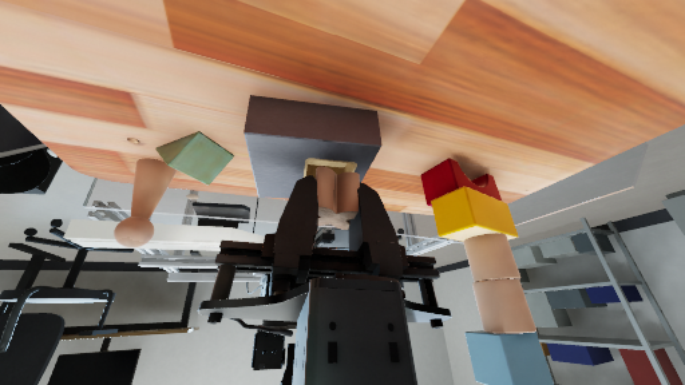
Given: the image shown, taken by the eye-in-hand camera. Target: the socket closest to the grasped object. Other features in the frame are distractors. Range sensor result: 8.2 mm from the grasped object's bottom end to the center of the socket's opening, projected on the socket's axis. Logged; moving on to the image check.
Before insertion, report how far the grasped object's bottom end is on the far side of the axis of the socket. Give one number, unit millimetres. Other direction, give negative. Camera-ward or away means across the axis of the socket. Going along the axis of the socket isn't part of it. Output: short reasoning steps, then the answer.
Leading end at (334, 181), socket at (329, 174)
Gap along the axis ≈ 8.2 mm
Pushed straight in, it lands at (333, 169)
Its miss has a component of 4.3 px toward the camera
Scale that way ≈ 0.84 px/mm
Offset = 4.3 / 0.84 = 5.1 mm
So: -5.1
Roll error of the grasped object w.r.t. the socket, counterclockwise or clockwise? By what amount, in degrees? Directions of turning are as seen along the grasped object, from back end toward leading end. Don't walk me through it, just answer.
Clockwise, 5 degrees
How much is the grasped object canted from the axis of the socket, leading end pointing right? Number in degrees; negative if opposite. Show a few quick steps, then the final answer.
Leading end at (334, 181)
20 mm back along its center line: (333, 211)
If it were straight, that would be at (335, 212)
The difference has a component of 1.4 px left
At about 1.8 px/mm, that's 1.4 / 1.8 = 0.8 mm
Its back end leans asin(0.8 / 20) = 2° that way, so its leading end points right
So: +2
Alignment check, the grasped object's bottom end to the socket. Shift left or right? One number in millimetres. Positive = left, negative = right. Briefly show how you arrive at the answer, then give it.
Leading end at (334, 181), socket at (329, 174)
Gap along the axis ≈ 8.2 mm
Pushed straight in, it lands at (333, 169)
Its miss has a component of 4.8 px right
Scale that way ≈ 1.62 px/mm
Offset = 4.8 / 1.62 = 3.0 mm
So: +3.0
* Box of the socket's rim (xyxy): [304, 159, 356, 186]
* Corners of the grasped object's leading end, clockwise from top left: (317, 165), (361, 172), (347, 194), (309, 189)
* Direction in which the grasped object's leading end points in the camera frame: [0.00, -0.86, 0.51]
